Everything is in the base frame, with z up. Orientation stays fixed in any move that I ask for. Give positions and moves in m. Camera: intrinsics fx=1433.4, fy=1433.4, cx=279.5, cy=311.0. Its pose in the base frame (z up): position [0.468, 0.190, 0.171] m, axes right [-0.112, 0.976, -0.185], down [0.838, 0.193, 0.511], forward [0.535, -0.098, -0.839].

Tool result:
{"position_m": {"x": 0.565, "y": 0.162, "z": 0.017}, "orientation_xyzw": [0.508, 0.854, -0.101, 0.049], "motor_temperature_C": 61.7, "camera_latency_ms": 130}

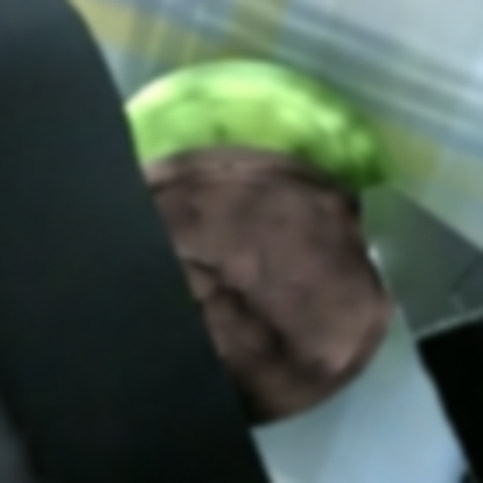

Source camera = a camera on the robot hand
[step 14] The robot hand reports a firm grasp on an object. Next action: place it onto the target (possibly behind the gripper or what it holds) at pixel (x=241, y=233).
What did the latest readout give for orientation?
[0.508, 0.854, -0.101, 0.049]
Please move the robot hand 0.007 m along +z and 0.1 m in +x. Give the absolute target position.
{"x": 0.665, "y": 0.162, "z": 0.024}
